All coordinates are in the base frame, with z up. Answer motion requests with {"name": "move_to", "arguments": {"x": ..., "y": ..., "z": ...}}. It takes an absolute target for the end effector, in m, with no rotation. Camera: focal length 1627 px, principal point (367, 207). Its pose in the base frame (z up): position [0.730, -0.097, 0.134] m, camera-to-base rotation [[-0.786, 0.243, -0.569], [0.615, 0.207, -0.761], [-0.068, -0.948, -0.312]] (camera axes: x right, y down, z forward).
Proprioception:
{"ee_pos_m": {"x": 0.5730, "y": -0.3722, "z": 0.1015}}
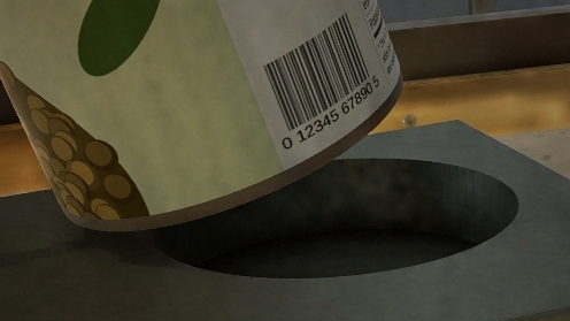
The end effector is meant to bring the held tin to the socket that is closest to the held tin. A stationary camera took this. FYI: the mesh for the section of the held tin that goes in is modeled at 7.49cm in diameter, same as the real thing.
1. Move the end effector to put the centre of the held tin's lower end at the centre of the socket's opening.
{"name": "move_to", "arguments": {"x": 0.5609, "y": -0.3553, "z": 0.0862}}
